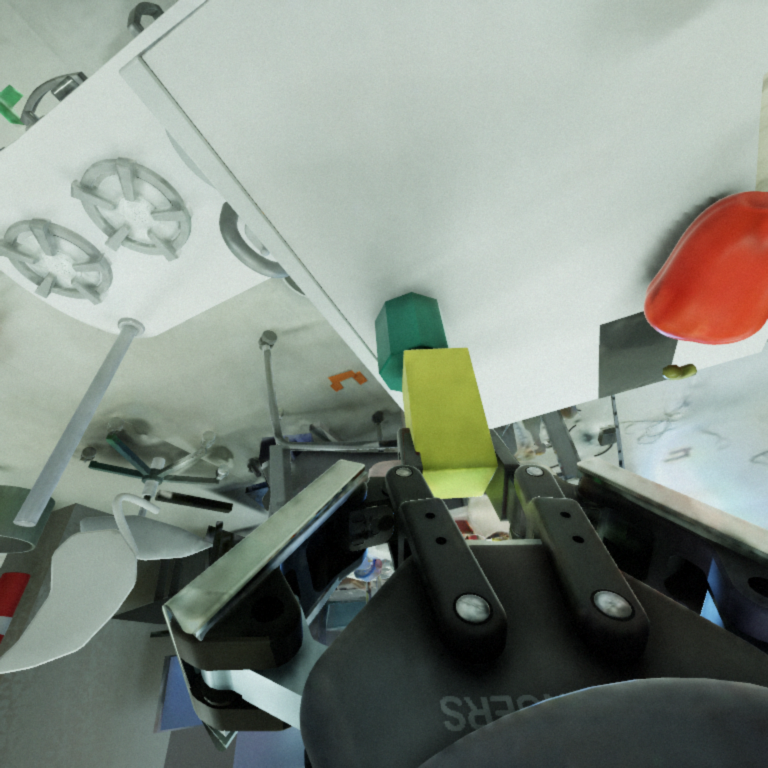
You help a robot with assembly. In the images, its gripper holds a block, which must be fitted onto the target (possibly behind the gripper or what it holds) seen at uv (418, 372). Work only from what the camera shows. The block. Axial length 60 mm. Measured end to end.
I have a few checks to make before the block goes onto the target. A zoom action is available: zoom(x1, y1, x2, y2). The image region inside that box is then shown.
zoom(280, 280, 560, 560)
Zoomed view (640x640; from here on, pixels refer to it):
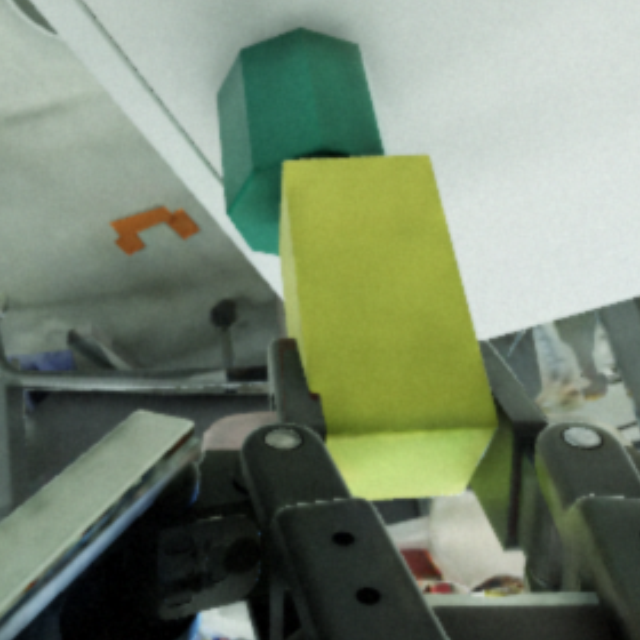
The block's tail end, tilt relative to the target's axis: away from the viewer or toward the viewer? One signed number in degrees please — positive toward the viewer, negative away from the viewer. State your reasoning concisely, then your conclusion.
If it were straight, the block would be seen about 51° from end-on
It's seen about 51° from end-on
Its tail end leans 51 - 51 = 0°
So: 0
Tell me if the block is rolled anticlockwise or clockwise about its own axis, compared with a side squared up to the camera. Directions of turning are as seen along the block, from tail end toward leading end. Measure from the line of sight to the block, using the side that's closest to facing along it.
Clockwise
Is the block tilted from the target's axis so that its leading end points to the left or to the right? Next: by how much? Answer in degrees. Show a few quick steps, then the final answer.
Leading end at [349, 202]
50 mm back along its center line: [386, 416]
If it were straight, that would be at [391, 416]
The difference has a component of 4.5 px to the left
At about 5.63 px/mm, that's 4.5 / 5.63 = 0.8 mm
Its tail end leans asin(0.8 / 50) = 1° that way, so its leading end points to the right
So: Right, 1°
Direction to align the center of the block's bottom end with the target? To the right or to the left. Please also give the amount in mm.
Left, 7.5 mm
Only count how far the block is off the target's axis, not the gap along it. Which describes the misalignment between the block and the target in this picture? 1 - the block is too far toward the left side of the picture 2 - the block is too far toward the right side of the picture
2
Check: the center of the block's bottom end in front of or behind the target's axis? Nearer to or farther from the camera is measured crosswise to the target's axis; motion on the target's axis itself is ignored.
In front
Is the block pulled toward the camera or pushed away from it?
pulled
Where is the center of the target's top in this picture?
[315, 210]
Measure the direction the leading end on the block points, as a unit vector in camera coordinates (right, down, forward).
[-0.05, -0.79, 0.61]
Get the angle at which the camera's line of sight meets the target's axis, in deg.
51°
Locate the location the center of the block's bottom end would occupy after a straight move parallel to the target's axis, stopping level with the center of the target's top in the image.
[346, 188]
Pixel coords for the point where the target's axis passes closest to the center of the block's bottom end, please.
[318, 225]
